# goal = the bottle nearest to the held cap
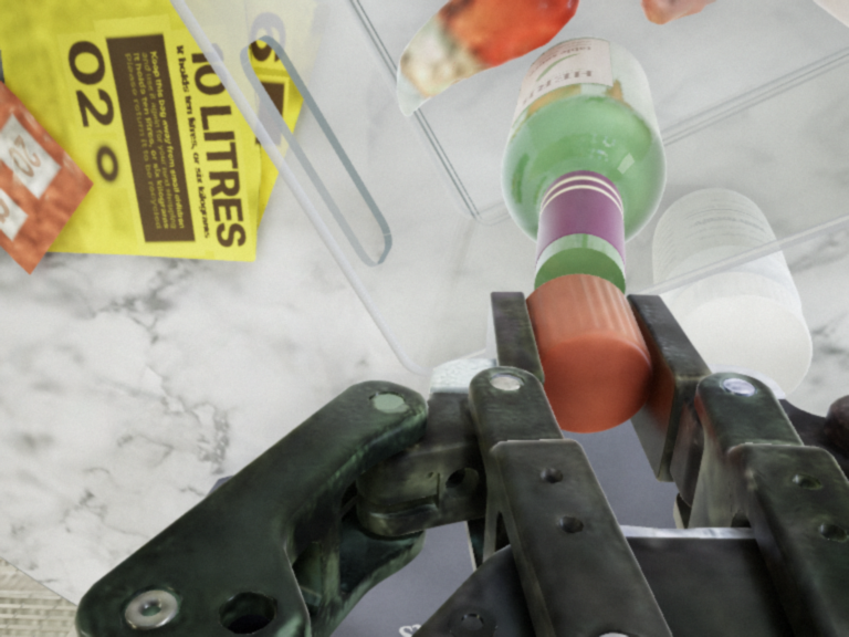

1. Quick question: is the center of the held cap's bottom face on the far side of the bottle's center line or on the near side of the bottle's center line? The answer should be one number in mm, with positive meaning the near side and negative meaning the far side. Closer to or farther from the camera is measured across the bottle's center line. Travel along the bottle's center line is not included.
2
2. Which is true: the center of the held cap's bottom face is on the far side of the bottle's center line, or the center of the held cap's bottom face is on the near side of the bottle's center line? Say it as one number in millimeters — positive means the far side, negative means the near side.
-2
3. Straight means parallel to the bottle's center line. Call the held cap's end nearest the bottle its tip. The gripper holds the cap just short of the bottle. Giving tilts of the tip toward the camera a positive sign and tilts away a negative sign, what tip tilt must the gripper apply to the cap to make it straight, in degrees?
-2°
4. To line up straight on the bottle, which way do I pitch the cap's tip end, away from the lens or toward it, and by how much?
Away from the lens, 2°
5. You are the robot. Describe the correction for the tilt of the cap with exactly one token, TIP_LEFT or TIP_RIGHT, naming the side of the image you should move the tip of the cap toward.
TIP_RIGHT
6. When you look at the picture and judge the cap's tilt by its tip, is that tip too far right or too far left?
The tip is too far left.
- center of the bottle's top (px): [579, 288]
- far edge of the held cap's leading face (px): [571, 371]
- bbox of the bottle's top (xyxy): [534, 247, 625, 327]
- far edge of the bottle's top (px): [578, 327]
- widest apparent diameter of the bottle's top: 92 px
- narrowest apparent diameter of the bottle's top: 80 px
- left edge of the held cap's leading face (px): [515, 327]
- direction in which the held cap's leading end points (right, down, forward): [0.01, -0.52, 0.85]
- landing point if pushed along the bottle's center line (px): [574, 281]
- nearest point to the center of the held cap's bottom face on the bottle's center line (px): [578, 331]
